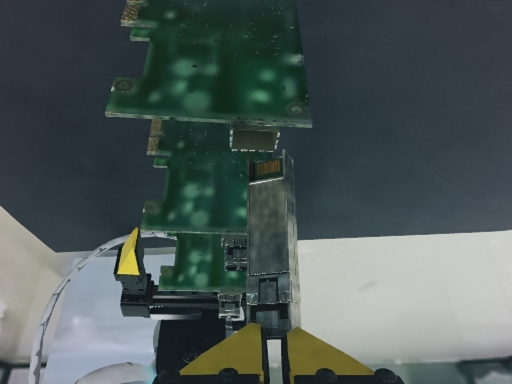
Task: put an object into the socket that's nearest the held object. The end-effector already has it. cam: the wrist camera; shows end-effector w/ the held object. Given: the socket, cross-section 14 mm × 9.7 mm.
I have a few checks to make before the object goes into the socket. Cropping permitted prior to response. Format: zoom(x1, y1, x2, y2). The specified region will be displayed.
zoom(170, 124, 430, 384)
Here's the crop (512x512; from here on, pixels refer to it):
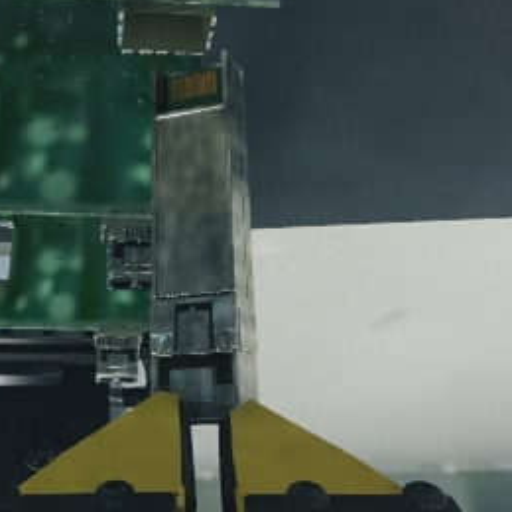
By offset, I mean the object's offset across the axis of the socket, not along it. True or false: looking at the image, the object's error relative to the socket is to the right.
True
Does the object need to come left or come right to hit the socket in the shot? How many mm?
Left, 5.0 mm
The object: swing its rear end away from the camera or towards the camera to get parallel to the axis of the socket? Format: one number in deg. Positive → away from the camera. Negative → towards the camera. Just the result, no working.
-11
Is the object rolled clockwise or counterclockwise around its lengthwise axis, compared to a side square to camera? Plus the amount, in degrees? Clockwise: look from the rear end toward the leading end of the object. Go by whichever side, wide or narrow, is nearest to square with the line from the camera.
counterclockwise, 21°
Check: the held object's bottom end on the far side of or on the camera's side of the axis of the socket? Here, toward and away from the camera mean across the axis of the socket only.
far side
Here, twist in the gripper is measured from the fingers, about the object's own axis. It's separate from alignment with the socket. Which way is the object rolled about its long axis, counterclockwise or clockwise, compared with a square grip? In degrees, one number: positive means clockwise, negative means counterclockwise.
-23
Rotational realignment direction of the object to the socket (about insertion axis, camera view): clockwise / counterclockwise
clockwise
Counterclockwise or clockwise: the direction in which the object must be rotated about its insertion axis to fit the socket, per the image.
clockwise
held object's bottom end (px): (196, 64)
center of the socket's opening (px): (165, 32)
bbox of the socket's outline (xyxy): [121, 9, 212, 53]
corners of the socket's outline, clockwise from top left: (124, 9), (212, 14), (204, 53), (121, 49)
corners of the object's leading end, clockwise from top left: (149, 61), (226, 45), (243, 66), (170, 81)
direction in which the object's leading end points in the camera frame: [-0.01, -0.93, 0.38]
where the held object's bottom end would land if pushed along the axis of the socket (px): (196, 58)
